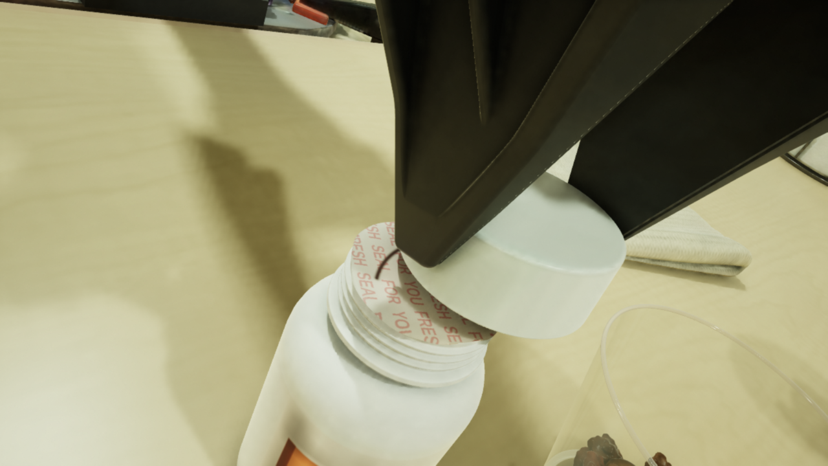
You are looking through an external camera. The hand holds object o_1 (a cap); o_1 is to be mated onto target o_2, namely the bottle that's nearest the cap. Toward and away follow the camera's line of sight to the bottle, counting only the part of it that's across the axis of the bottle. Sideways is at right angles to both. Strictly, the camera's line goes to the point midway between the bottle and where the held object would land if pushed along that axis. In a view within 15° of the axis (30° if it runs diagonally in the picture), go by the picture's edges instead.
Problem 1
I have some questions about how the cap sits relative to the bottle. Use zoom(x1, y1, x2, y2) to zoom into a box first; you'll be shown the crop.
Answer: zoom(320, 26, 760, 466)
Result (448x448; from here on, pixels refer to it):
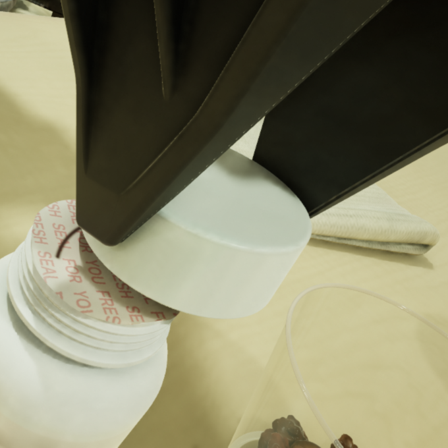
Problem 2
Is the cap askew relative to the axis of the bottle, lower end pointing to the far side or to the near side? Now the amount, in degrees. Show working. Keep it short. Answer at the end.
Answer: Lower end at (177, 243)
10 mm back along its center line: (196, 206)
If it were straight, that would be at (199, 209)
The difference has a component of 0.9 px to the far side
At about 2.34 px/mm, that's 0.9 / 2.34 = 0.4 mm
Its back end leans asin(0.4 / 10) = 2° that way, so its lower end points to the near side
Answer: 2° to the near side
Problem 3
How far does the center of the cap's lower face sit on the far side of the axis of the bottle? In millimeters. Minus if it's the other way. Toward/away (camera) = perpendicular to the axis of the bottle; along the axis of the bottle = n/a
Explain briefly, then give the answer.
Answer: Lower end at (177, 243), bottle at (114, 256)
Gap along the axis ≈ 5.5 mm
Pushed straight on, it lands at (165, 261)
Its miss has a component of 22.9 px to the far side
Scale that way ≈ 2.73 px/mm
Offset = 22.9 / 2.73 = 8.4 mm
Answer: 8.4
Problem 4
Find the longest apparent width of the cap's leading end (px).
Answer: 209
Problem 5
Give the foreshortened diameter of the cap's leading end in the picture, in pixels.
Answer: 107
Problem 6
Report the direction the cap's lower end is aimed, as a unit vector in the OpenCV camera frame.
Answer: [-0.31, 0.80, 0.52]
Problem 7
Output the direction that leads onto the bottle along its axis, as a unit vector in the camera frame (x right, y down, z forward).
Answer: [-0.37, 0.74, 0.56]
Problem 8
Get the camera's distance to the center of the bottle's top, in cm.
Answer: 11.5 cm
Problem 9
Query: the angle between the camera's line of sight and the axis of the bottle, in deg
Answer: 53
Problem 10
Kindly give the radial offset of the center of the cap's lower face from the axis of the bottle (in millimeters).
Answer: 13.1
